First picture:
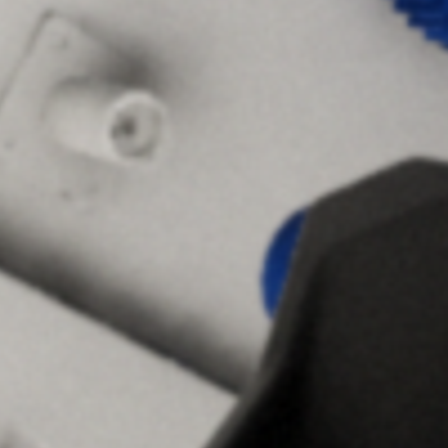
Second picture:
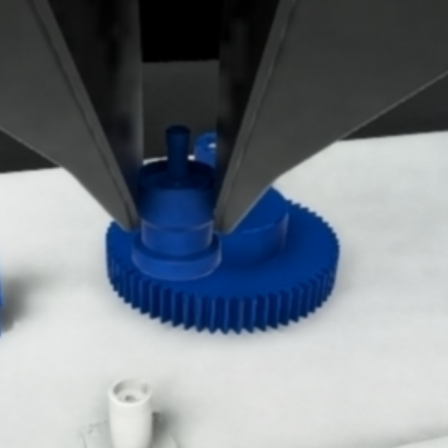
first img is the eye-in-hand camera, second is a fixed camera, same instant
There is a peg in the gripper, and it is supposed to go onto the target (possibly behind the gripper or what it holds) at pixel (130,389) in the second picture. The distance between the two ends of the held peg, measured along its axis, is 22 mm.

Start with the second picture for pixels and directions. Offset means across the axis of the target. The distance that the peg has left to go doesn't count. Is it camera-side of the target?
Yes.

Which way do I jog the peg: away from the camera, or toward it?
away

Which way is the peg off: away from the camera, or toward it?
toward

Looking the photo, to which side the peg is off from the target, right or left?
Right

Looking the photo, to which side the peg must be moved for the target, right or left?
Left

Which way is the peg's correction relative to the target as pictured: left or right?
Left

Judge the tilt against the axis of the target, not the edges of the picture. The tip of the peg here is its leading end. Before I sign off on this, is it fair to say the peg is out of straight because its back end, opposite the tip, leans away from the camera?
Yes
